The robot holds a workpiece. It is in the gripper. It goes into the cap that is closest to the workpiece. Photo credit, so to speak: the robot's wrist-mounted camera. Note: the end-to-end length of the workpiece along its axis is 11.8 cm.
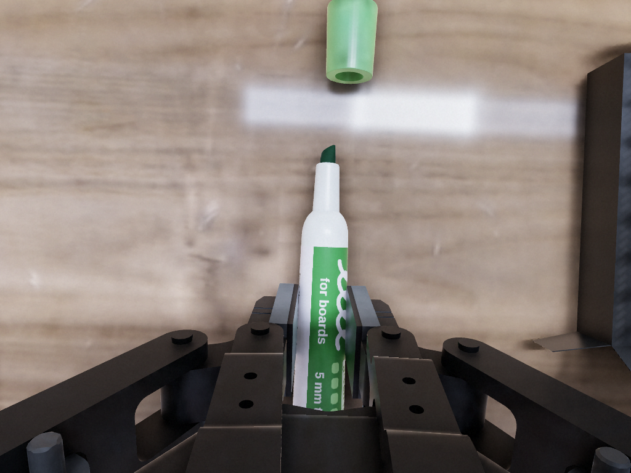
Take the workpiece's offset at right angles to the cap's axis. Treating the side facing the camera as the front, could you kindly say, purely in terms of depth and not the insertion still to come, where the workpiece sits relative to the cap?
Behind it
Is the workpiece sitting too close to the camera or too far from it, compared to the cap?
Too far
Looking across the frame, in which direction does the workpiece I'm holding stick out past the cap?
To the left.
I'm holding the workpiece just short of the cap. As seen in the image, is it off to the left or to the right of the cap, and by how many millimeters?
To the left, 5 mm
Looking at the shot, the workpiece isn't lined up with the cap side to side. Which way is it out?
Left
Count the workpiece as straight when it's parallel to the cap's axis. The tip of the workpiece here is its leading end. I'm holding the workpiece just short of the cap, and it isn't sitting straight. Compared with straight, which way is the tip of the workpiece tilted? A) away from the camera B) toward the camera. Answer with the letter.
A
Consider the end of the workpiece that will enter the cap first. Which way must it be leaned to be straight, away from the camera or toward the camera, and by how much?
Toward the camera, 2°
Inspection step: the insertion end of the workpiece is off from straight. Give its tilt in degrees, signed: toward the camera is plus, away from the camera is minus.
-2°
